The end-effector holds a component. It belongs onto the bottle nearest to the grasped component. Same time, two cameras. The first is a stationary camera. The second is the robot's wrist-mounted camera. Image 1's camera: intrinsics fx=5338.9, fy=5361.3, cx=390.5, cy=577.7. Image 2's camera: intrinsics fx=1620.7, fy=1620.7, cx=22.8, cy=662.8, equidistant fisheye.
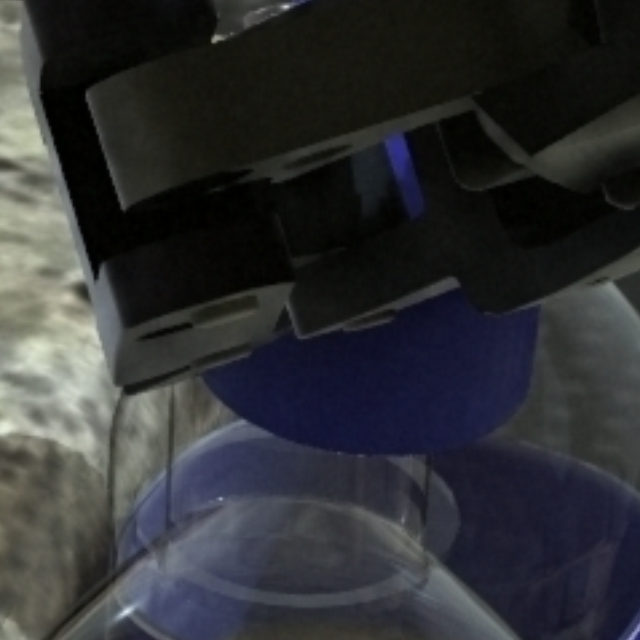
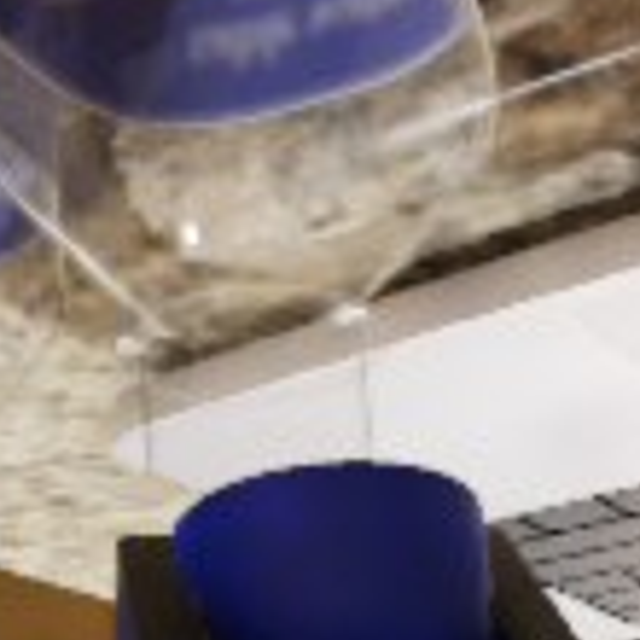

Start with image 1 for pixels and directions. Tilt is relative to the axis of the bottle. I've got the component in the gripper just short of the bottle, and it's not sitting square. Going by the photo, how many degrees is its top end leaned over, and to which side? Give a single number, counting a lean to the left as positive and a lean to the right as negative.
-2°

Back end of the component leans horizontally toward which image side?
Right

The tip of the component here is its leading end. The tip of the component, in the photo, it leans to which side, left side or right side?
left

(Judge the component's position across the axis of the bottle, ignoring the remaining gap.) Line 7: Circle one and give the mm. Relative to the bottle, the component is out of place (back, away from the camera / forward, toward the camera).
Forward, toward the camera, 14.6 mm

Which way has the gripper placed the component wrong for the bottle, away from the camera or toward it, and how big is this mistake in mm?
Toward the camera, 14.6 mm.

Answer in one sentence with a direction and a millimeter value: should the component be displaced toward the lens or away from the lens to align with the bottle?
It should be displaced 14.6 mm away from the lens.

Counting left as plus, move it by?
5.3 mm

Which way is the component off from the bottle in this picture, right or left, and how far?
Right, 5.3 mm

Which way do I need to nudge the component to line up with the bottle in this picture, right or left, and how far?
Left, 5.3 mm

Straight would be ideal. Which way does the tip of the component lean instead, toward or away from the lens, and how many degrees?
Away from the lens, 4°

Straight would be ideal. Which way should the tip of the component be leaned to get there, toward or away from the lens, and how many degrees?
Toward the lens, 4°
